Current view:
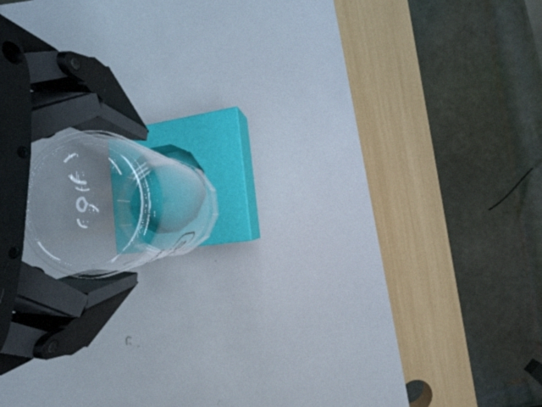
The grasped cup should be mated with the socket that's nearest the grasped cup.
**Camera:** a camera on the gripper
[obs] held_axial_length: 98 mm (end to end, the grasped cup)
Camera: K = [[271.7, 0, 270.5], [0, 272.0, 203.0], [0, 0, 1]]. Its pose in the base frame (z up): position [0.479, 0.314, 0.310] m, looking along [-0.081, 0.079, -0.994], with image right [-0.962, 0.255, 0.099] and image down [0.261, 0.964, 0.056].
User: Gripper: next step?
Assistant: Tilt the grasped cup's tail end 7.7° further from the camera, pivoting on its leading end. Shift the grasped cup 14.8 mm toward the top of the picture and 14.1 mm further from the camera. Then slide it straight in.
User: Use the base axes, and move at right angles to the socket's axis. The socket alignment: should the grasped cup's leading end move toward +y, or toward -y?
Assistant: -y
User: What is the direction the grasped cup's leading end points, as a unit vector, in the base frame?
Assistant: [-0.14, 0.13, -0.98]
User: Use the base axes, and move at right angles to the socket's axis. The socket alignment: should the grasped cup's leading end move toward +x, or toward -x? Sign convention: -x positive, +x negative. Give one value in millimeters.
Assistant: -7.2
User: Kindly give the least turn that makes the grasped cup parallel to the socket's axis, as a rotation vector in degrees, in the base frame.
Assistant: [2, 7, 1]
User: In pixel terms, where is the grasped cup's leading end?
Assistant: (173, 207)
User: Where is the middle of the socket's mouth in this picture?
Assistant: (164, 189)
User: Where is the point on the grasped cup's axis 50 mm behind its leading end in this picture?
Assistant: (140, 206)
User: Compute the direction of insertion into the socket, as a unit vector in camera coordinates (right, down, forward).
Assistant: [0.20, 0.04, 0.98]
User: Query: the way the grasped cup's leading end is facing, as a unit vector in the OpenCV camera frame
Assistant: [0.07, 0.04, 1.00]
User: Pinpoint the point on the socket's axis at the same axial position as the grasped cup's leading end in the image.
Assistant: (160, 188)
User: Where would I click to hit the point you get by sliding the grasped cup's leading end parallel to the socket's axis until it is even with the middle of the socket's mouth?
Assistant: (177, 207)
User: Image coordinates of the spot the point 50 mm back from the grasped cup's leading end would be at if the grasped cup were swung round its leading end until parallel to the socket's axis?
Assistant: (130, 205)
